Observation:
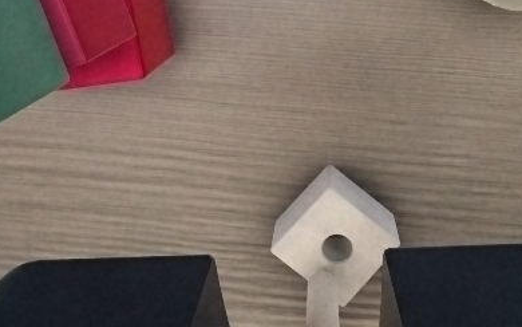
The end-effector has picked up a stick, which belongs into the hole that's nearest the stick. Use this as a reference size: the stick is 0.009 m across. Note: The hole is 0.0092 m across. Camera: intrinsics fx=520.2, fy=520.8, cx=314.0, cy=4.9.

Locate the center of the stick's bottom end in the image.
[322, 284]
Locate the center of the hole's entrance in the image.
[337, 249]
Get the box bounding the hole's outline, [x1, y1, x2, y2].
[322, 235, 352, 263]
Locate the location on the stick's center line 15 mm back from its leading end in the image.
[322, 318]
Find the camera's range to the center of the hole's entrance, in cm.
17.8 cm
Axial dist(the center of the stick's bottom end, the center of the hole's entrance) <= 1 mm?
no
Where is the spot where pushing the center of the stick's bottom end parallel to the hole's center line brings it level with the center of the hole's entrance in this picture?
[322, 277]
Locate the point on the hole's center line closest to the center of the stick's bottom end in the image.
[337, 256]
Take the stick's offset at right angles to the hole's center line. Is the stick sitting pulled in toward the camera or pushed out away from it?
Pushed out away from the camera, 9.4 mm.
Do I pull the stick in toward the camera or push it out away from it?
Pull it in toward the camera, 9.4 mm.
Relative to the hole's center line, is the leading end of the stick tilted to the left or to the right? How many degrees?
left, 1 degree
